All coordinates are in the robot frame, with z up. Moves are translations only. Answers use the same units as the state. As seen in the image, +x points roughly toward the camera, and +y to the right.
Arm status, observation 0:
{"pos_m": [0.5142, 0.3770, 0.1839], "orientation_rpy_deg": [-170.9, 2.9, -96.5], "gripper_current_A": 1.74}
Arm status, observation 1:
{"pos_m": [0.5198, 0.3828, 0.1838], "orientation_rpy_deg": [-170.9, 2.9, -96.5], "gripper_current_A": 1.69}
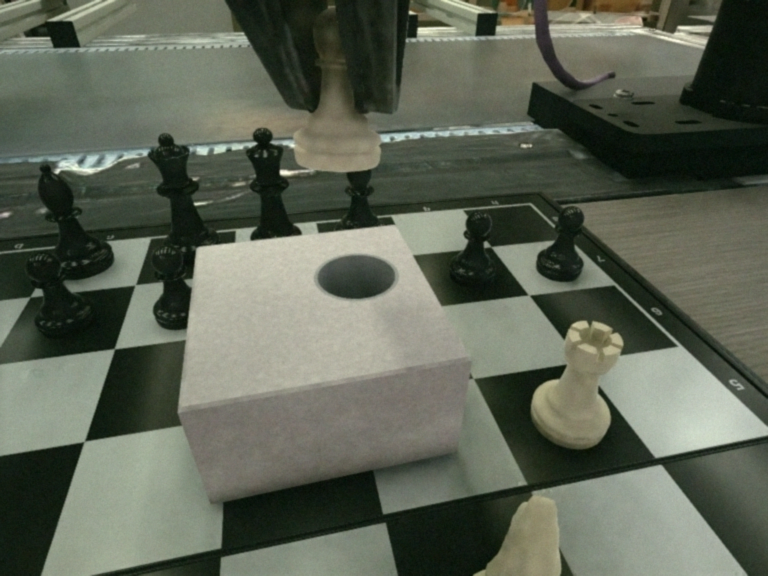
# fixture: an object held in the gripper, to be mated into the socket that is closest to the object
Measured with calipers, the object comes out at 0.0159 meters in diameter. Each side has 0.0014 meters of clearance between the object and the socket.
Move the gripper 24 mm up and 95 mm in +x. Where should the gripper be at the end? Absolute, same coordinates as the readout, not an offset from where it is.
[0.6148, 0.3828, 0.2078]
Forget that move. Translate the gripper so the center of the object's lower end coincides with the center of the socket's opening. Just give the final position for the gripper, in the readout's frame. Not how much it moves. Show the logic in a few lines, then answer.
Now at [0.5198, 0.3828, 0.1838]
Move by [-0.0097, 0.0021, -0.0319]
x: 0.5198 - 0.0097 = 0.5101
y: 0.3828 + 0.0021 = 0.3849
z: 0.1838 - 0.0319 = 0.1519
Answer: [0.5101, 0.3849, 0.1519]
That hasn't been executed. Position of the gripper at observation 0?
[0.5142, 0.3770, 0.1839]
